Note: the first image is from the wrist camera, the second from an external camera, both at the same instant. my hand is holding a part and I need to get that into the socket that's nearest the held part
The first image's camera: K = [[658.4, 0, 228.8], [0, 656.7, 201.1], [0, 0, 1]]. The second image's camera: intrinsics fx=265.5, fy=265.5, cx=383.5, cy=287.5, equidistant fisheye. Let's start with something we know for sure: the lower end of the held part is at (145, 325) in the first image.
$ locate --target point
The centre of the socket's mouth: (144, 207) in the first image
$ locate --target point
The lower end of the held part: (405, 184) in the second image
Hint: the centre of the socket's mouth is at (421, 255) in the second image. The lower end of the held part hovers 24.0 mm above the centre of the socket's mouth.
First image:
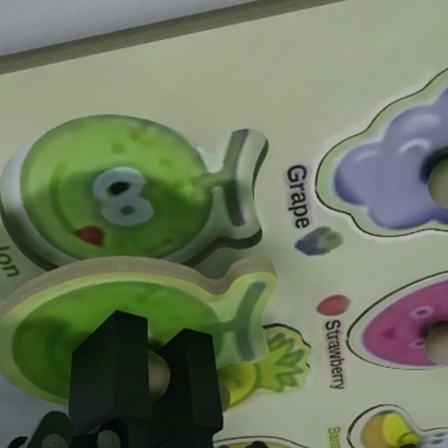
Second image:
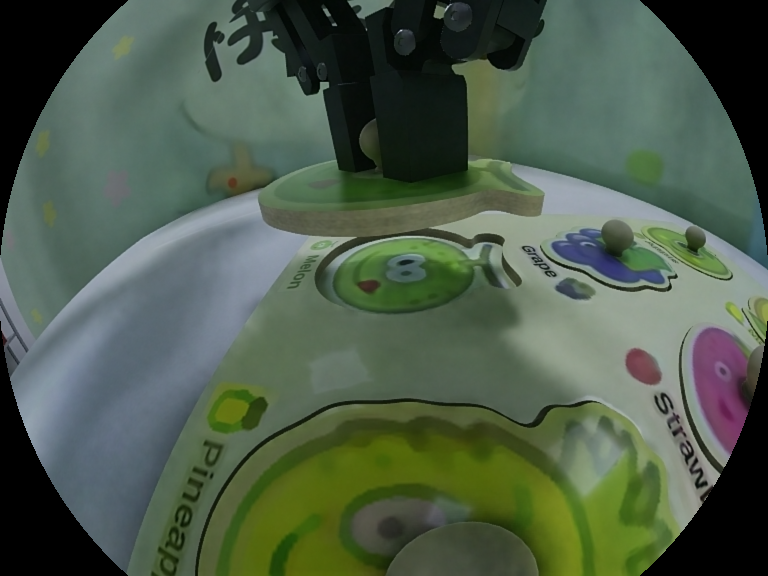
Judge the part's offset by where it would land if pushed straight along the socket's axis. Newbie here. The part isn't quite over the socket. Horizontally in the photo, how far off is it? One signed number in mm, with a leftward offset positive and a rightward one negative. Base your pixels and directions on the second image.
+2.8 mm

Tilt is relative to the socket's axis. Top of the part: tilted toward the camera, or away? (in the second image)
Toward

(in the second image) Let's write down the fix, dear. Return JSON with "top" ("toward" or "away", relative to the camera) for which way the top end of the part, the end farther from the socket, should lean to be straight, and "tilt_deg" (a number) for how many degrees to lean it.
{"top": "away", "tilt_deg": 5}

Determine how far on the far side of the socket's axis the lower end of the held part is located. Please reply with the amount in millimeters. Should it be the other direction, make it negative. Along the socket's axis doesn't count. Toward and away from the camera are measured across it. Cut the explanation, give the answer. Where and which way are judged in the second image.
-12.1

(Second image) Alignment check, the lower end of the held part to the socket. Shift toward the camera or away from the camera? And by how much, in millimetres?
away, 12.1 mm

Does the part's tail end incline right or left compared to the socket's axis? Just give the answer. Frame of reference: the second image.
right

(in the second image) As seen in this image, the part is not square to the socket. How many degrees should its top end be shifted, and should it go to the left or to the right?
3 degrees, to the left
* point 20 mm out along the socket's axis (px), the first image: (145, 274)
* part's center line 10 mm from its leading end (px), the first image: (149, 367)
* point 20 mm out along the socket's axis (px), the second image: (417, 190)
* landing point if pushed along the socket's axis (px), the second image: (412, 275)
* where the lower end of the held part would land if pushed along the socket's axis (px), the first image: (144, 243)

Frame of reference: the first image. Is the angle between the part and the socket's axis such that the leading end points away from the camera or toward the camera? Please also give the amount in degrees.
toward, 4°

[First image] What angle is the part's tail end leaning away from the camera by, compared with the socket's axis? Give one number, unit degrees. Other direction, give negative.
4
